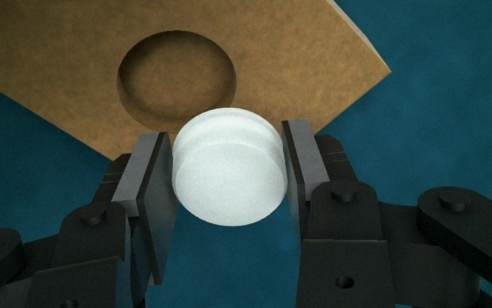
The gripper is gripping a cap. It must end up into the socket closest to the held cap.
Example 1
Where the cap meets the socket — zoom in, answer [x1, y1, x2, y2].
[60, 0, 350, 290]
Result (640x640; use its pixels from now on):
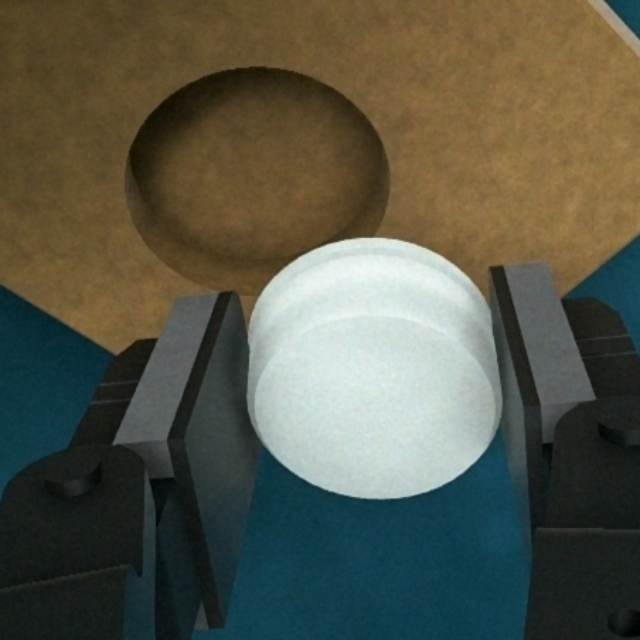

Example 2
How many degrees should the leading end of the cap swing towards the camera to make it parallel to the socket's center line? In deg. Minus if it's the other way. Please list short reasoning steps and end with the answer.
If it were straight, the cap would be seen about 38° from end-on
It's seen about 35° from end-on
Its tail end leans 38 - 35 = 3° nearer to the camera, so its leading end points further from the camera
Answer: 3

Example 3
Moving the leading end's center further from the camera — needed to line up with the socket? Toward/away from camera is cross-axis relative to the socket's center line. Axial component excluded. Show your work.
Leading end at [371, 339], socket at [259, 190]
Gap along the axis ≈ 22.9 mm
Pushed straight in, it lands at [355, 241]
Its miss has a component of 61.2 px further from the camera
Scale that way ≈ 6.14 px/mm
Offset = 61.2 / 6.14 = 10.0 mm
Answer: no

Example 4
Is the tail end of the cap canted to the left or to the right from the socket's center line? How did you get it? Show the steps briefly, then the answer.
Leading end at [371, 339]
10 mm back along its center line: [372, 387]
If it were straight, that would be at [380, 390]
The difference has a component of 8.0 px to the left
At about 8.34 px/mm, that's 8.0 / 8.34 = 1.0 mm
Its tail end leans asin(1.0 / 10) = 6° that way, so its leading end points to the right
Answer: left
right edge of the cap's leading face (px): [494, 332]
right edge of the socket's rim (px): [390, 176]
